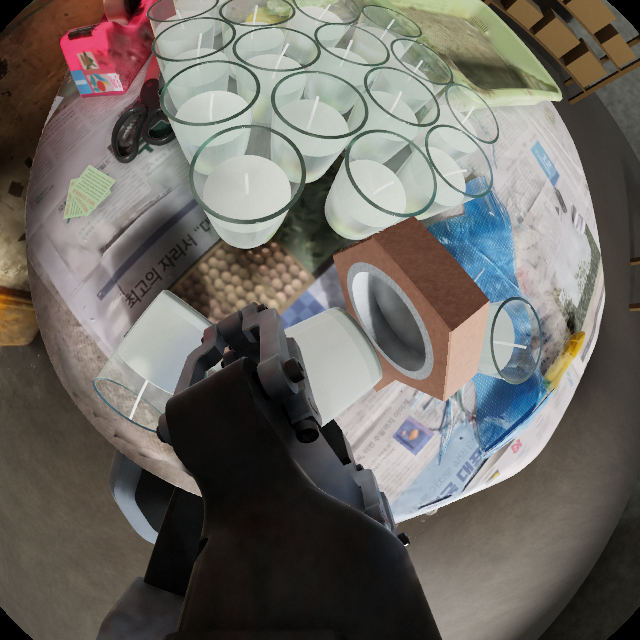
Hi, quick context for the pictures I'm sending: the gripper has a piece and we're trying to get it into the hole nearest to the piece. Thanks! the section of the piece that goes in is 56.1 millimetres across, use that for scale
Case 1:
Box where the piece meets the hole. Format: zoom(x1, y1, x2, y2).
zoom(260, 210, 480, 430)
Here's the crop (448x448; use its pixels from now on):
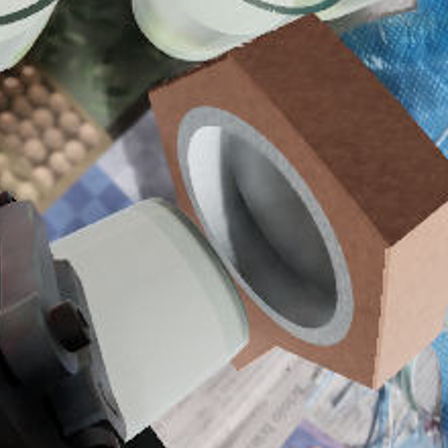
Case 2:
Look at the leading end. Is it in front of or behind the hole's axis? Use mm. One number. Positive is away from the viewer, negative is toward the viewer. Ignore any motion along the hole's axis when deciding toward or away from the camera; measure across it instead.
31.7
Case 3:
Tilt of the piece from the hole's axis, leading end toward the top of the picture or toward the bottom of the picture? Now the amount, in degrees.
down, 0.2 degrees
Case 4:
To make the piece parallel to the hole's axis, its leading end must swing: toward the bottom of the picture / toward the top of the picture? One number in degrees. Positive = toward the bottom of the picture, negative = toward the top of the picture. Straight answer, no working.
-0.2
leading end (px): (199, 271)
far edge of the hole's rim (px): (223, 252)
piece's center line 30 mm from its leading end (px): (115, 324)
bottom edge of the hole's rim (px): (317, 328)
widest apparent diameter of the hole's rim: 233 px
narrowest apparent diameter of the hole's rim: 94 px
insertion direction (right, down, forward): [0.84, -0.50, 0.22]
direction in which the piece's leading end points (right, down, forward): [0.84, -0.50, 0.21]
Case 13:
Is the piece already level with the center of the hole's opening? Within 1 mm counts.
no
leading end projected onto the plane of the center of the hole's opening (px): (223, 255)
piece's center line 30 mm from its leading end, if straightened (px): (115, 324)
